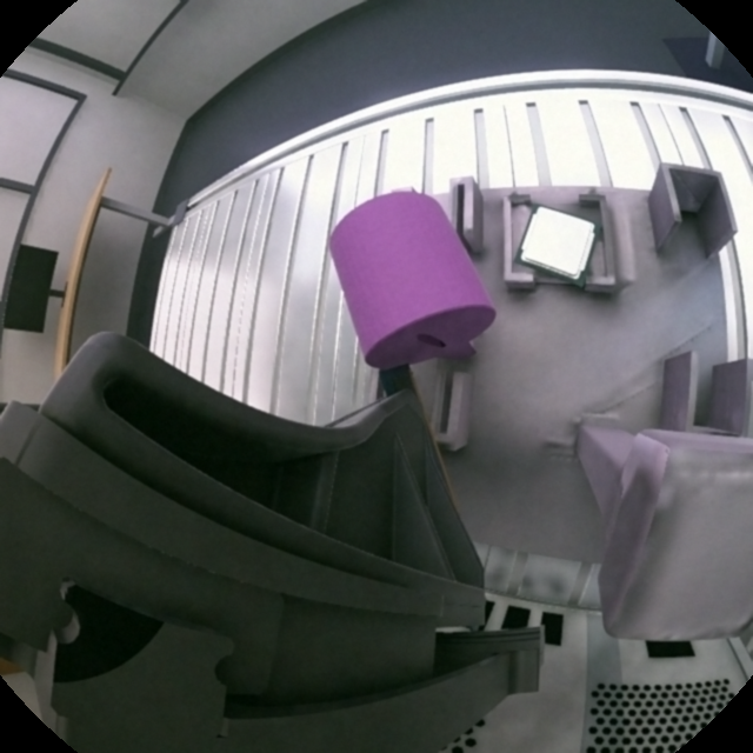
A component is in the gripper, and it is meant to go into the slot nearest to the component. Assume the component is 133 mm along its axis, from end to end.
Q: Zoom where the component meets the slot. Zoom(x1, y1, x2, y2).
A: zoom(300, 270, 470, 440)
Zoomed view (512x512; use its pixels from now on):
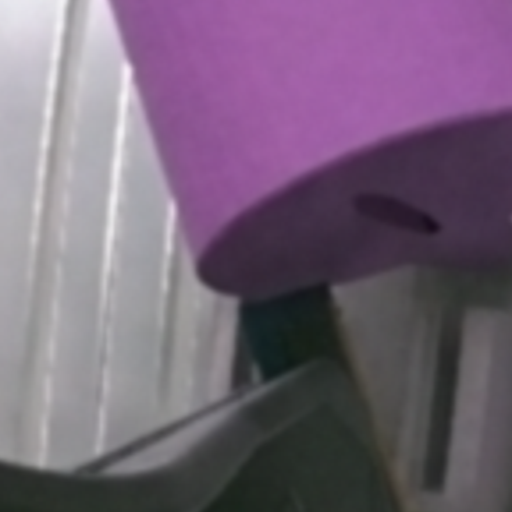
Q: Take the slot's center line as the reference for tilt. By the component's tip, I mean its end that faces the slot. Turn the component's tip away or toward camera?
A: away
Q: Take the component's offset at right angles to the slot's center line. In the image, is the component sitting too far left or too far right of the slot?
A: Left
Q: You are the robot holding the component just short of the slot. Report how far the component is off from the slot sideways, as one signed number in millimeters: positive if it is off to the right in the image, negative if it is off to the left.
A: -17.6 mm
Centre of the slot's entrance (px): (400, 215)
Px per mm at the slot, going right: 7.6
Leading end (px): (286, 293)
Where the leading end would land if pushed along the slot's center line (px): (277, 266)
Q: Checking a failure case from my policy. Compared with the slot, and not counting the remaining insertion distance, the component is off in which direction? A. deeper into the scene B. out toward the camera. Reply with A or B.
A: A
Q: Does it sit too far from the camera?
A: Yes.
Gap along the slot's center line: 3.9 mm
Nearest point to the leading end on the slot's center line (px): (410, 242)
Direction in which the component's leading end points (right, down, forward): [-0.34, -0.94, 0.02]
